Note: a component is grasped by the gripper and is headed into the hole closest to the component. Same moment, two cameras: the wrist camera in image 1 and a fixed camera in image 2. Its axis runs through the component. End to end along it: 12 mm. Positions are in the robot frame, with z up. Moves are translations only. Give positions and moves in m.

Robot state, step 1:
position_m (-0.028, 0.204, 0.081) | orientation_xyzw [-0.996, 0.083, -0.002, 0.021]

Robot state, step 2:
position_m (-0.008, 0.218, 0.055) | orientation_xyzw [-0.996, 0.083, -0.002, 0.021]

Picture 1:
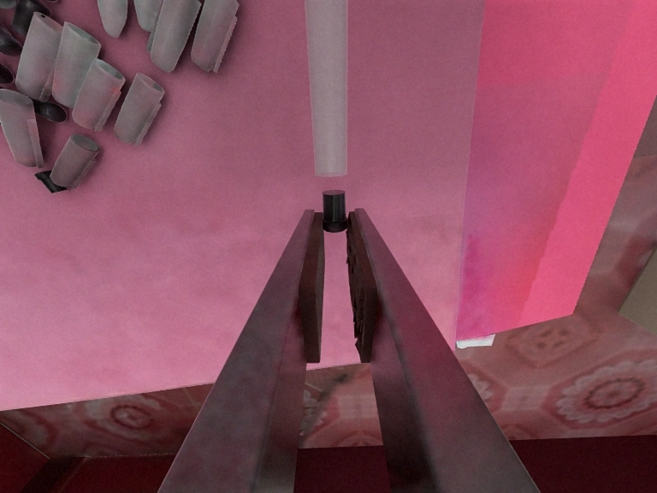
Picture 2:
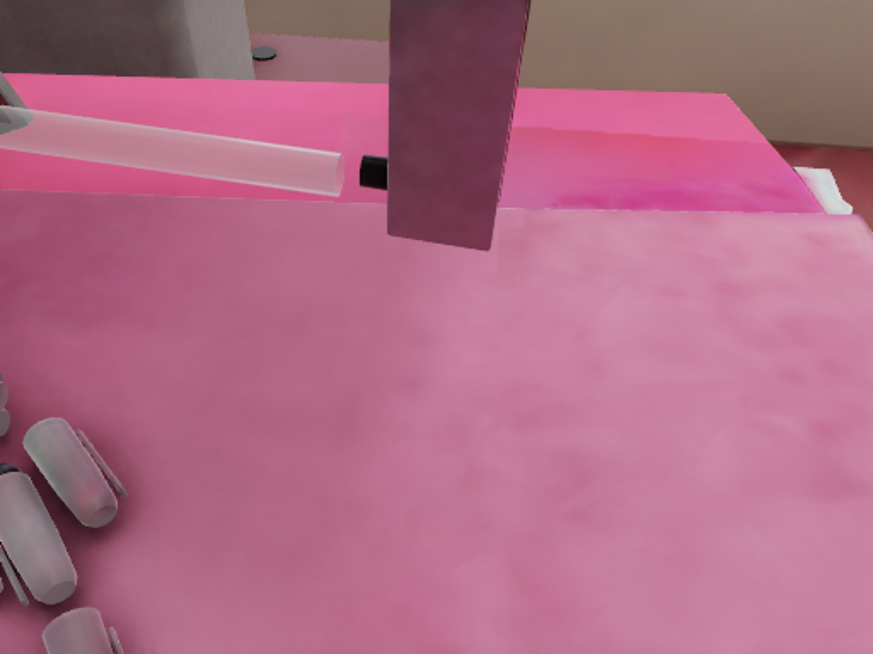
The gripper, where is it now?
(-0.008, 0.218, 0.055)
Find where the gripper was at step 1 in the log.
(-0.028, 0.204, 0.081)
